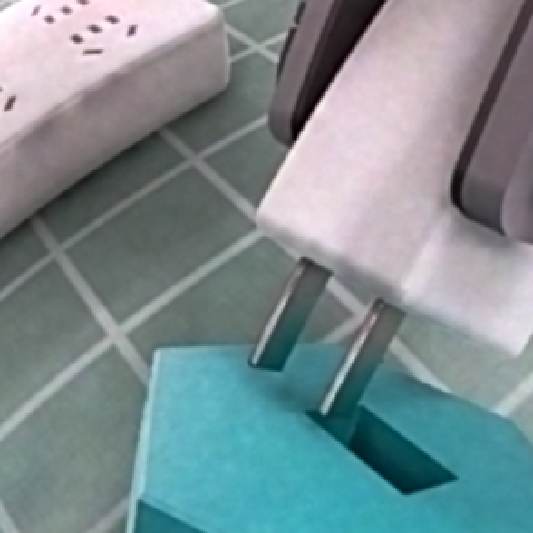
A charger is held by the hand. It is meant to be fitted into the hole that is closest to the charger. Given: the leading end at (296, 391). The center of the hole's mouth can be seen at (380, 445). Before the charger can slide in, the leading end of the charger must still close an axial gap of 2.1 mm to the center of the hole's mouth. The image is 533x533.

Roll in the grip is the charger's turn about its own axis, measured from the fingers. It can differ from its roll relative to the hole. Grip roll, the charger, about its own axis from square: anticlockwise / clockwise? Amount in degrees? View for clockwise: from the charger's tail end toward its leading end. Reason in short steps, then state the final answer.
Across its leading end, its midline runs from (260, 366) to (337, 420)
Square in the fingers, that would run from (264, 366) to (333, 419)
So it's rolled about 7° anticlockwise
Answer: Anticlockwise, 7 degrees
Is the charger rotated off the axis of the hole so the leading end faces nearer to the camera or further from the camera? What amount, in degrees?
Nearer, 12 degrees
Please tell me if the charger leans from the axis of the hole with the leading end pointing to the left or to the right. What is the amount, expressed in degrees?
Left, 8 degrees
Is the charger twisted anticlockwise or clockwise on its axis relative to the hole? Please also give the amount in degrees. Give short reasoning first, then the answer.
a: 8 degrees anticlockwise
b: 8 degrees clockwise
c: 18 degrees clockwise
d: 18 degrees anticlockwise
Across its leading end, its midline runs from (260, 366) to (337, 420)
Matched to the hole, that would run from (265, 367) to (332, 419)
So it's rolled about 8° anticlockwise
Answer: a
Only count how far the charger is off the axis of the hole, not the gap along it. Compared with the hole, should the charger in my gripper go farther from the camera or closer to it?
It should go closer to the camera.
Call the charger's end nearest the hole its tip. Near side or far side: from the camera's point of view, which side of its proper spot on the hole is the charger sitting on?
Far side
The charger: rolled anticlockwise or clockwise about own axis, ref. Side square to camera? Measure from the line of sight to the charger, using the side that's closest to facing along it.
Clockwise
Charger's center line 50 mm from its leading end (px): (492, 52)
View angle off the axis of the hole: 64 degrees
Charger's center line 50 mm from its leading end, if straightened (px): (444, 4)
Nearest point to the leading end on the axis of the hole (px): (385, 430)
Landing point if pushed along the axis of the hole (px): (292, 406)
